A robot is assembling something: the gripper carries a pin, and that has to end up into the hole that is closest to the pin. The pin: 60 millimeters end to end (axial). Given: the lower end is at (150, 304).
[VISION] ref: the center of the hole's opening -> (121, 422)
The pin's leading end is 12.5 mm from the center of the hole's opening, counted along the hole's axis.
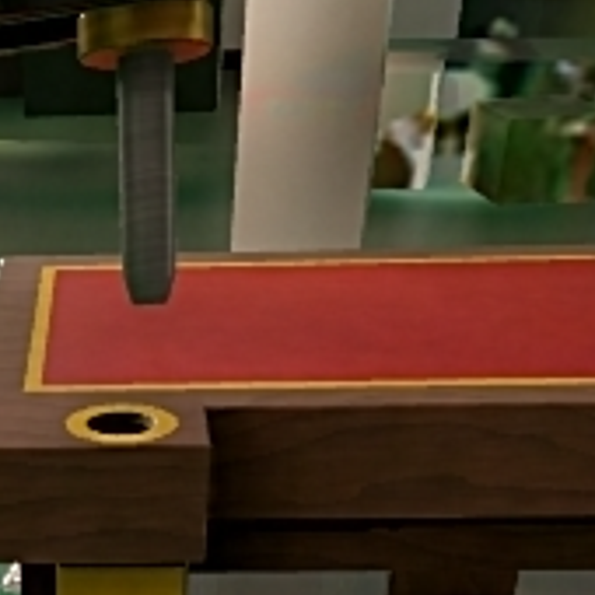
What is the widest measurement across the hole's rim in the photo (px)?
62
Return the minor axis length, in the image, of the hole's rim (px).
21
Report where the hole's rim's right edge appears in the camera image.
(153, 422)
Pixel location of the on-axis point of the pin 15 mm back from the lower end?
(147, 152)
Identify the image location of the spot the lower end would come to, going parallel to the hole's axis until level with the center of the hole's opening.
(146, 417)
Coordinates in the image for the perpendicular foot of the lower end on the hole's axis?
(123, 309)
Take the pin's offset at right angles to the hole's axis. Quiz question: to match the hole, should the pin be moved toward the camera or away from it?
Toward it
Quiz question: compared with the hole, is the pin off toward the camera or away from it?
Away from it
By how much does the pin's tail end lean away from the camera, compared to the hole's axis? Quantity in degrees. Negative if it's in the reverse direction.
16
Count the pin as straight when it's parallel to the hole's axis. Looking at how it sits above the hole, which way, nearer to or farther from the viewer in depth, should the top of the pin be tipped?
Toward the viewer
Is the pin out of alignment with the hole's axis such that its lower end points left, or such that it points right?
Right
